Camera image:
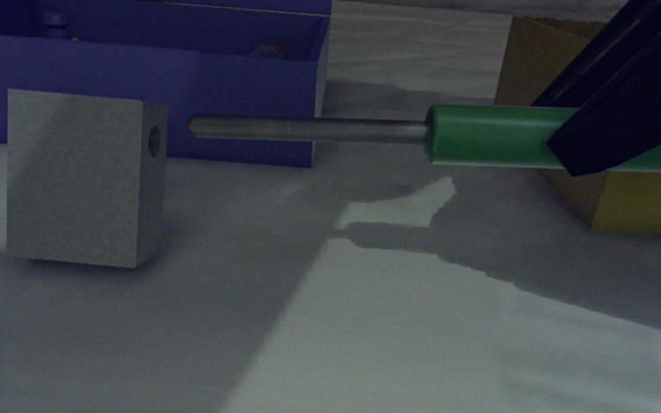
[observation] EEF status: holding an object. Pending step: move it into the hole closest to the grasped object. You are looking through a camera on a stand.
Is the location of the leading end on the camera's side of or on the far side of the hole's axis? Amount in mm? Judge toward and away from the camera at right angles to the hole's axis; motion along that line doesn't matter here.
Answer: 2.4 mm to the camera's side
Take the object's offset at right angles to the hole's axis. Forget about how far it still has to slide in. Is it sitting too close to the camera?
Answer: Yes
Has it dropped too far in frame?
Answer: No
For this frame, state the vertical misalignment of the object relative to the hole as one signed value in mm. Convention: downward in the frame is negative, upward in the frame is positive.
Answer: +4.9 mm
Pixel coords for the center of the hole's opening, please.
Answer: (154, 141)
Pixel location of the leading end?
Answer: (188, 125)
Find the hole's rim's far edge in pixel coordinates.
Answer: (160, 141)
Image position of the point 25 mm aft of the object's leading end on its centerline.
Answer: (287, 128)
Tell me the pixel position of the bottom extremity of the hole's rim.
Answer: (153, 157)
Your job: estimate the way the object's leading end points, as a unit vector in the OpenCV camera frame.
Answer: [-1.00, -0.04, 0.03]
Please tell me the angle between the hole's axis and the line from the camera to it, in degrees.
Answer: 69
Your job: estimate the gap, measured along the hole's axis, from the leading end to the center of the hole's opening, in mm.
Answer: 9.3
